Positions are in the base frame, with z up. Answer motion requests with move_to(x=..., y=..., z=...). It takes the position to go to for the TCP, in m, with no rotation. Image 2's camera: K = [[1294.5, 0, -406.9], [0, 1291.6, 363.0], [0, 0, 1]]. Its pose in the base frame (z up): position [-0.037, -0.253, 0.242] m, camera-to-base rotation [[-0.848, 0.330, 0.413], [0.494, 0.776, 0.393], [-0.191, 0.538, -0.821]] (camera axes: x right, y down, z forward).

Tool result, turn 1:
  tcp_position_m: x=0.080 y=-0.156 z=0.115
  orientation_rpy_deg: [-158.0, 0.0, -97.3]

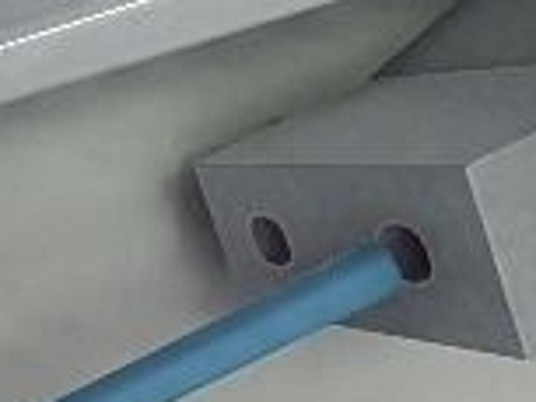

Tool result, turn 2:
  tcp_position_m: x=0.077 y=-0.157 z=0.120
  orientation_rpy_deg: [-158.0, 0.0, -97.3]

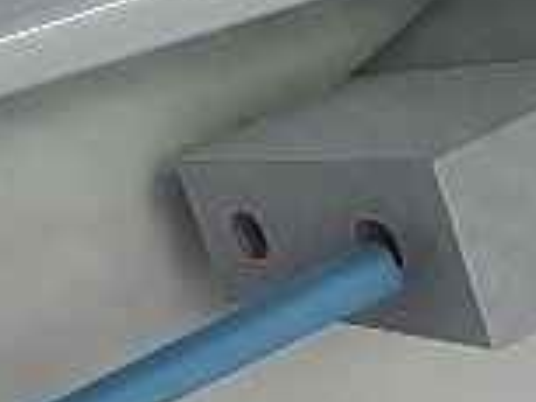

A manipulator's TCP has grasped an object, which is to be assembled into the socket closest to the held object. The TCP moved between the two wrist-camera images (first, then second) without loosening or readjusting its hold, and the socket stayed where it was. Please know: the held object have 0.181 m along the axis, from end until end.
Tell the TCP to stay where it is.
move_to(x=0.077, y=-0.157, z=0.120)
